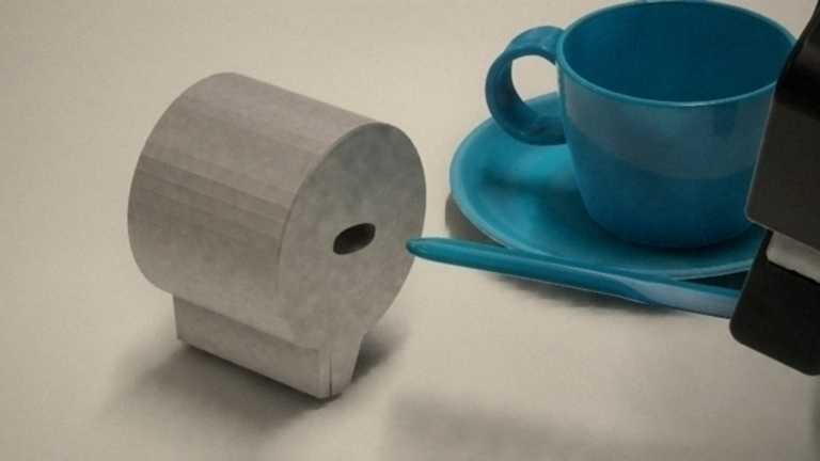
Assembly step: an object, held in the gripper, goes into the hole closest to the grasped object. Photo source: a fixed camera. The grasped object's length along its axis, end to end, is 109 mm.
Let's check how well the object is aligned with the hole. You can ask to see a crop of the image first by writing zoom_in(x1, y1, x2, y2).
zoom_in(280, 100, 630, 450)
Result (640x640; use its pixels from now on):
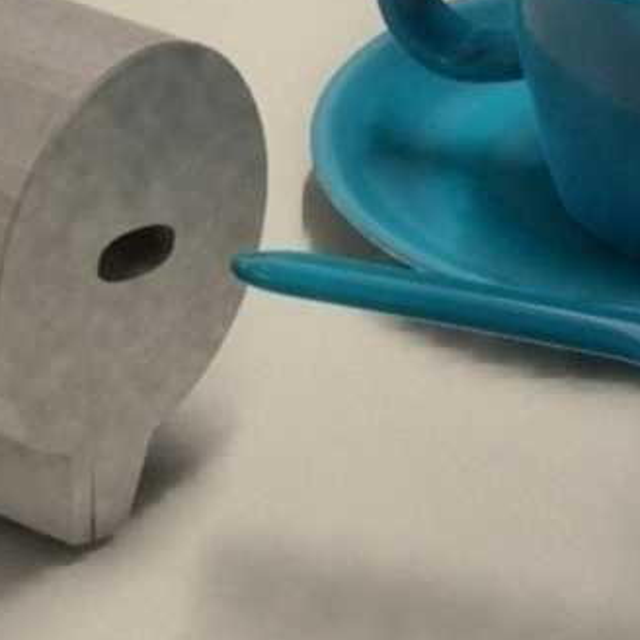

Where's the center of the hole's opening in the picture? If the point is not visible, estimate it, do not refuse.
[136, 253]

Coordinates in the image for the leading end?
[235, 263]

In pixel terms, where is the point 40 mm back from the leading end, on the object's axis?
[554, 321]

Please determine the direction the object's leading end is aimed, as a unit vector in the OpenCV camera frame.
[-0.90, -0.16, 0.39]

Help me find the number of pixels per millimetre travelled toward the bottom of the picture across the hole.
8.4

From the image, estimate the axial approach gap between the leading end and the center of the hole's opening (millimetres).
15 mm

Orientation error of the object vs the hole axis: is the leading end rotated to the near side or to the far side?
Near side

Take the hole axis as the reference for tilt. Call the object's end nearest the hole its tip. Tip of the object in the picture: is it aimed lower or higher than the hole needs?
lower

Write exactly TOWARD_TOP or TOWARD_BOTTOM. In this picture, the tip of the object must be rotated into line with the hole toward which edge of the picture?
TOWARD_TOP

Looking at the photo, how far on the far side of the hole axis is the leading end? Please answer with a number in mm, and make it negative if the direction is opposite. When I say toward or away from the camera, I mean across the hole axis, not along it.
-2

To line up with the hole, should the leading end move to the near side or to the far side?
Far side
